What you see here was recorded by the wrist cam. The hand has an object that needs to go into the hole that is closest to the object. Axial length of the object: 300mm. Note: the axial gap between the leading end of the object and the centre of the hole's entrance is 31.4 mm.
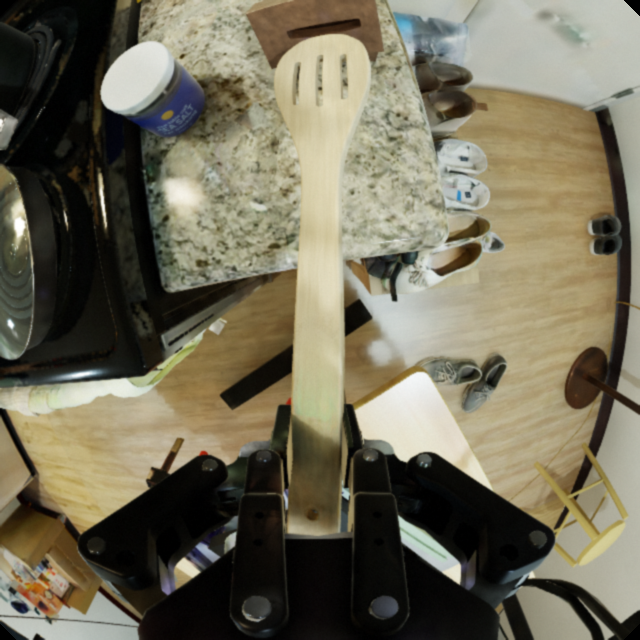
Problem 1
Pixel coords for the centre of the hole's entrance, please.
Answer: (323, 29)
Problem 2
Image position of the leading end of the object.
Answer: (323, 37)
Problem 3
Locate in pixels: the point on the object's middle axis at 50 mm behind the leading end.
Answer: (322, 82)
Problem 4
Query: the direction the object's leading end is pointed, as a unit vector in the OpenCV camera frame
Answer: [0.02, -1.00, 0.04]
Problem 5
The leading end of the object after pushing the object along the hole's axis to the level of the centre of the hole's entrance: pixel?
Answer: (326, 24)
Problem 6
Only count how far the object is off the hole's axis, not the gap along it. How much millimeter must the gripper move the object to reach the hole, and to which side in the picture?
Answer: 1.2 mm to the left
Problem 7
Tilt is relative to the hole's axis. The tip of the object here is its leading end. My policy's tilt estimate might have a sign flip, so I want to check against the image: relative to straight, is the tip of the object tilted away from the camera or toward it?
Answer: The tip is tilted toward the camera.
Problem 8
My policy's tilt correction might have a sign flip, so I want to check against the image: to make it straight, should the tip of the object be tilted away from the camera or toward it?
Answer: The tip should be tilted away from the camera.
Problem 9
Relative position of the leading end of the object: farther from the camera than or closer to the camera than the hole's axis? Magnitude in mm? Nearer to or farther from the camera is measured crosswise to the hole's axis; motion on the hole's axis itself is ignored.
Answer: Closer, 5.2 mm
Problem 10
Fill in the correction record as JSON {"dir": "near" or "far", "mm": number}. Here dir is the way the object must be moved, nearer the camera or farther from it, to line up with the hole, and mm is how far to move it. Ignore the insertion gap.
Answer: {"dir": "far", "mm": 5.2}
